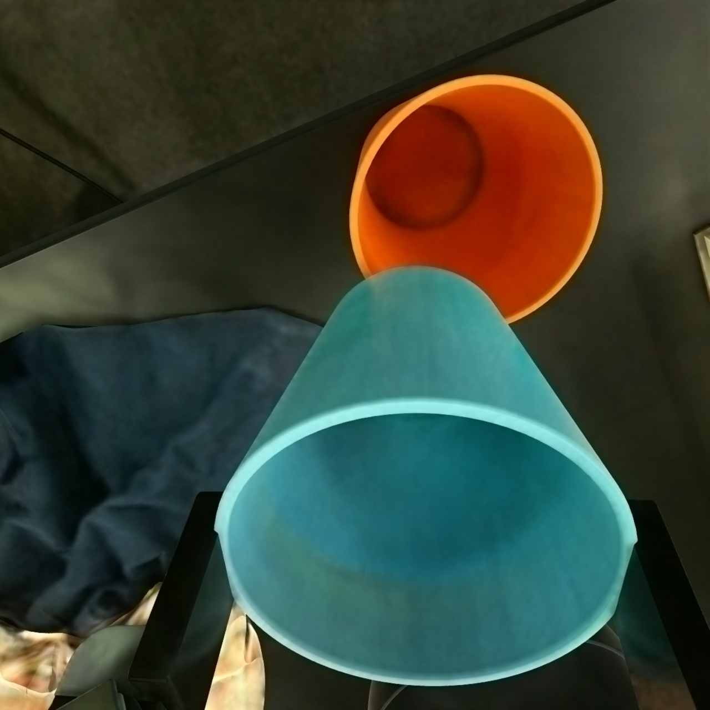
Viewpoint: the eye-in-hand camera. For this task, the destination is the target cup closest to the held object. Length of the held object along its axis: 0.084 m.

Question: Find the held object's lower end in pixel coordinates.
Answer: (414, 346)

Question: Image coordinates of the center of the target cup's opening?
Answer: (477, 217)

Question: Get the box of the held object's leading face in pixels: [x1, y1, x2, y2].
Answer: [326, 263, 504, 417]

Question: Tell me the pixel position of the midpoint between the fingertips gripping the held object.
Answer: (417, 490)

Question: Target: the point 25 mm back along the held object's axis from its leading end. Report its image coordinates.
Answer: (415, 392)

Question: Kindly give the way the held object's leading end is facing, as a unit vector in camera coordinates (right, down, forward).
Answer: [0.08, -0.52, 0.85]

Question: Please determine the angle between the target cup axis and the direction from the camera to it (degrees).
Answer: 23

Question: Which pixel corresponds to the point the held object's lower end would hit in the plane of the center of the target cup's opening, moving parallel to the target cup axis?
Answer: (407, 328)

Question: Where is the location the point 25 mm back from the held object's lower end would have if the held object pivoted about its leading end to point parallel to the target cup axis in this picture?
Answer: (431, 388)

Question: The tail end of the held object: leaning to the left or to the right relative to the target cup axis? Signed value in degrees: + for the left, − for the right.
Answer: +10

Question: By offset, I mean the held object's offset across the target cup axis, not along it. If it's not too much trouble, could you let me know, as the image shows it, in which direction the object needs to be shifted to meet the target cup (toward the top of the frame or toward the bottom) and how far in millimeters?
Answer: Toward the top of the frame, 36.8 mm

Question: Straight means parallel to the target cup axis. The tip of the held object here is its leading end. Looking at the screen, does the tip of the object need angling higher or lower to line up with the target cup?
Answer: Lower

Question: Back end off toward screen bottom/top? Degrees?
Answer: Toward screen bottom, 3°
